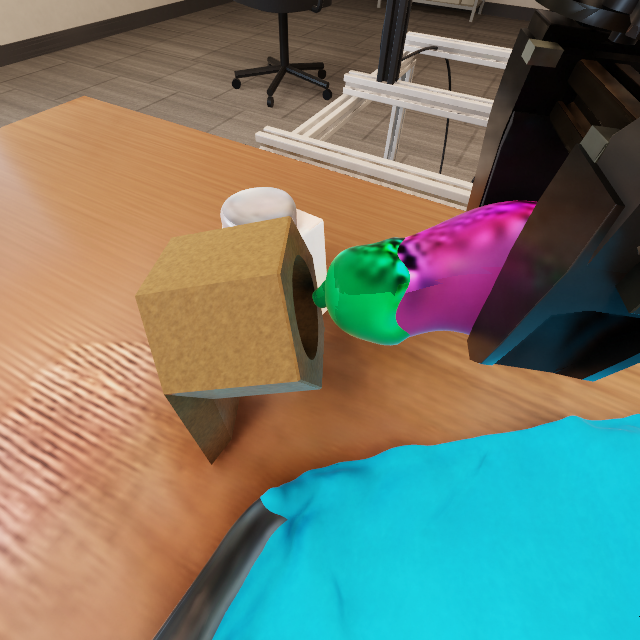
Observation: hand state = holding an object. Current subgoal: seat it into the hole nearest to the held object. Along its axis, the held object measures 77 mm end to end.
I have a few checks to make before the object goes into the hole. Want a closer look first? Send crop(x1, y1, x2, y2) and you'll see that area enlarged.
crop(260, 110, 590, 440)
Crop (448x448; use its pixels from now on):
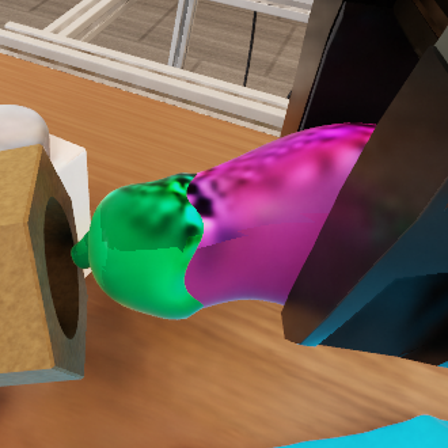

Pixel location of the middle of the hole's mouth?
(64,268)

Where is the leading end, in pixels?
(72,255)

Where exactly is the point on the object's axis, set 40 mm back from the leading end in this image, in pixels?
(282,240)

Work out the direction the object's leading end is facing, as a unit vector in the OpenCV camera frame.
[-0.98, 0.06, 0.18]

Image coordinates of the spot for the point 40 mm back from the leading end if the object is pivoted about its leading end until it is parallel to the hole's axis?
(281,226)

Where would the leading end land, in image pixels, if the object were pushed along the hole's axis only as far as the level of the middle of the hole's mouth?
(62,256)

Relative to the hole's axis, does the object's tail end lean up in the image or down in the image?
down
